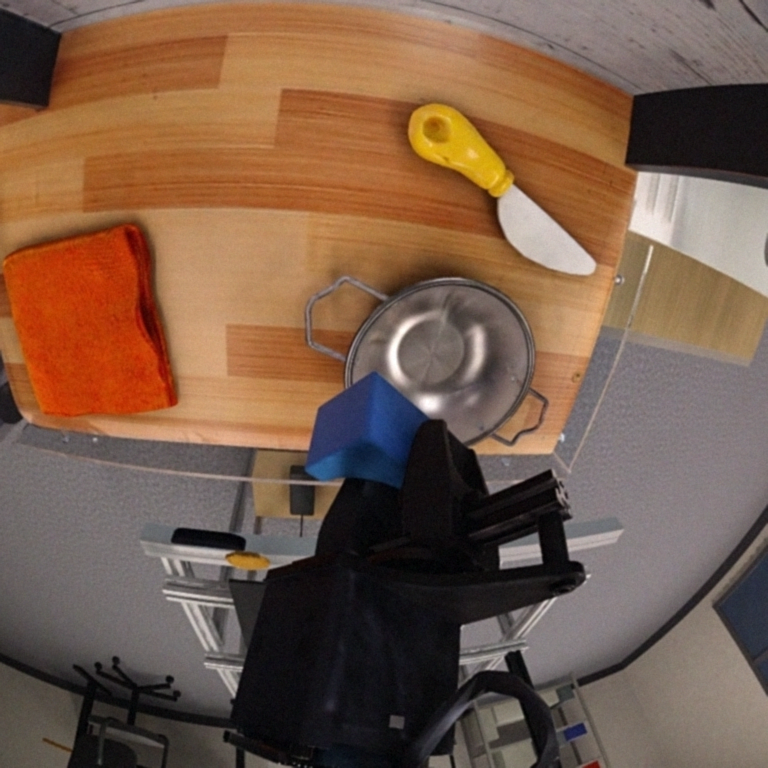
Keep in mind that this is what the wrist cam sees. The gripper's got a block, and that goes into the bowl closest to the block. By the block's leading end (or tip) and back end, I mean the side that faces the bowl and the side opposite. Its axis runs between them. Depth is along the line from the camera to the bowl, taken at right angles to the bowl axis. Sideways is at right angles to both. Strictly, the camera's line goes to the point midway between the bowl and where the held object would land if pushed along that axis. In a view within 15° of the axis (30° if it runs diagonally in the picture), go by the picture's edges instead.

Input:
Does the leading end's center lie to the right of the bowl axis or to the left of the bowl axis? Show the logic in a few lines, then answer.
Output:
Leading end at (397, 431), bowl at (446, 377)
Gap along the axis ≈ 36.5 mm
Pushed straight in, it lands at (385, 387)
Its miss has a component of 59.9 px left
Scale that way ≈ 2.09 px/mm
Offset = 59.9 / 2.09 = 28.7 mm
Answer: left

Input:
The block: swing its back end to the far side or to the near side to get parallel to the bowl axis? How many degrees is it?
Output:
near side, 9°
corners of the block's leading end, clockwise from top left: (316, 407), (374, 368), (470, 452), (414, 478)
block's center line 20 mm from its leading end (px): (395, 473)
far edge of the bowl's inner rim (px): (470, 443)
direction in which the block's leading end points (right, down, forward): [0.05, -0.67, 0.74]
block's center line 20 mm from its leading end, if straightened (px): (406, 463)
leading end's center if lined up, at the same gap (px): (469, 418)
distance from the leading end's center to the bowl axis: 29.8 mm
